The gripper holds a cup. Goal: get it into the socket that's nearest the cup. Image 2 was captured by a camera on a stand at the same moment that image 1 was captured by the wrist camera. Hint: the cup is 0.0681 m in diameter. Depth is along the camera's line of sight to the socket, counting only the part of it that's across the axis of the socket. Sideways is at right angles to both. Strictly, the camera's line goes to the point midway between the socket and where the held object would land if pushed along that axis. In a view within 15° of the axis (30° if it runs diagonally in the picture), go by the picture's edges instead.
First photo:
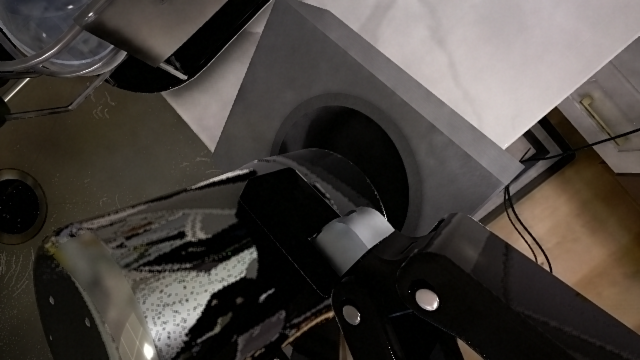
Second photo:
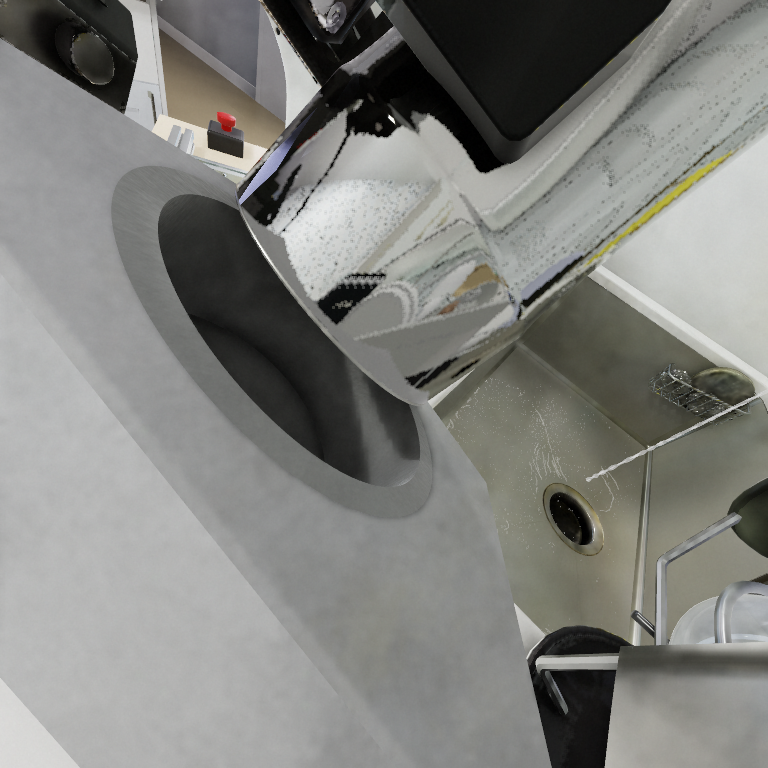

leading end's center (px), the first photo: (320, 223)
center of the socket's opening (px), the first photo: (333, 186)
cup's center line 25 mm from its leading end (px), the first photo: (282, 241)
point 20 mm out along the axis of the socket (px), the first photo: (305, 196)
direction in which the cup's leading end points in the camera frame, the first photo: [0.59, -0.20, 0.78]
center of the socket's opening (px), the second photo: (328, 338)
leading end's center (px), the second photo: (349, 300)
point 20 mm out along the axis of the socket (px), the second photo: (398, 282)
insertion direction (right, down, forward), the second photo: [-0.79, 0.55, 0.28]
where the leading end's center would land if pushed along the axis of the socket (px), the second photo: (332, 313)
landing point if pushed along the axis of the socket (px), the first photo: (327, 219)
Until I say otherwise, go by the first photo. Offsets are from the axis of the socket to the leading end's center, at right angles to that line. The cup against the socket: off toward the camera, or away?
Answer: away
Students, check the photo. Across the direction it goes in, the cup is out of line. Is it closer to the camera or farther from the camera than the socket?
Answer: Farther
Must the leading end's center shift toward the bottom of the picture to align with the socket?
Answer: no
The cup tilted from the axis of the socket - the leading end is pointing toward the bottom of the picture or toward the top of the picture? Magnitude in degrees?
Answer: 1 deg up
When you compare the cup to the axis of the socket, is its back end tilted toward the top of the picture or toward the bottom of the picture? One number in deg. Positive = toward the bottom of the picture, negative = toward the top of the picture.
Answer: 1
